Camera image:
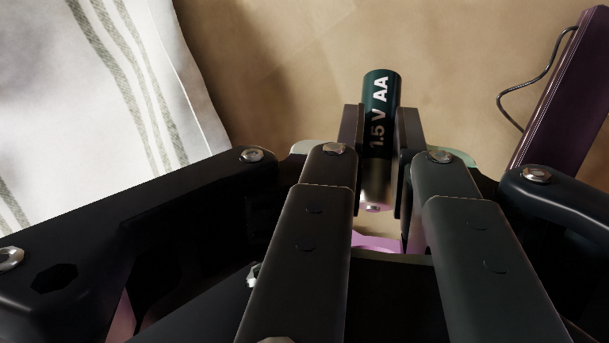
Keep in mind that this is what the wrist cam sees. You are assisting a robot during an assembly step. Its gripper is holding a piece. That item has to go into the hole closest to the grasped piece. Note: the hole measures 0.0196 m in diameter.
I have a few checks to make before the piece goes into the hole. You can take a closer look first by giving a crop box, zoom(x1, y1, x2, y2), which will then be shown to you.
zoom(160, 20, 480, 340)
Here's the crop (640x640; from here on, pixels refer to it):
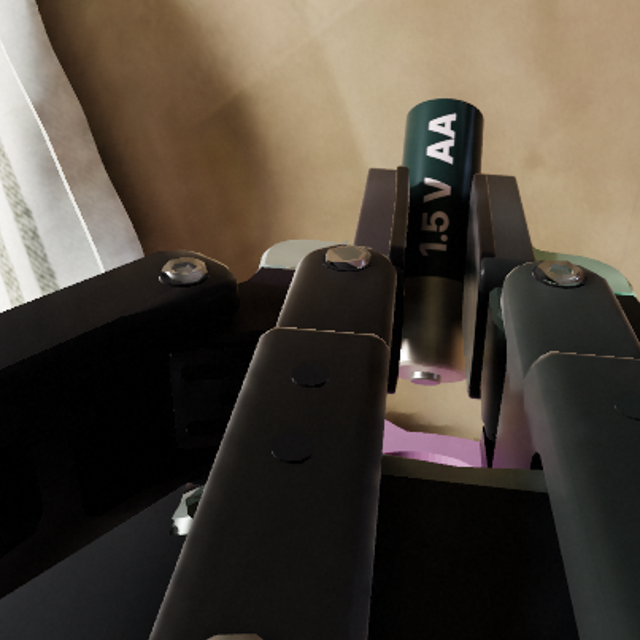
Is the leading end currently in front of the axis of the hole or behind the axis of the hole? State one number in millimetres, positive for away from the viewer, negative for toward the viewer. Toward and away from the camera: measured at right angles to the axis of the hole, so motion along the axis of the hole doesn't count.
-5.1
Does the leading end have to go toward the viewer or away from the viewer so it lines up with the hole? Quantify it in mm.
5.1 mm away
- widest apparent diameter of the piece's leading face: 82 px
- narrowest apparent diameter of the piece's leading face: 16 px
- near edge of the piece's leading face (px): (425, 374)
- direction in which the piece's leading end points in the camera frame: [-0.12, 0.95, -0.28]
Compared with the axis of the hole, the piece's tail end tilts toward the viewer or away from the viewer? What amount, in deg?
23.3 degrees away
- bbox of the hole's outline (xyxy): [365, 451, 479, 489]
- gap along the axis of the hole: 16.5 mm
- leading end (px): (424, 382)
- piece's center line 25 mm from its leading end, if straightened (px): (434, 232)
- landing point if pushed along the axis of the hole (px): (418, 478)
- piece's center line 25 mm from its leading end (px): (435, 242)
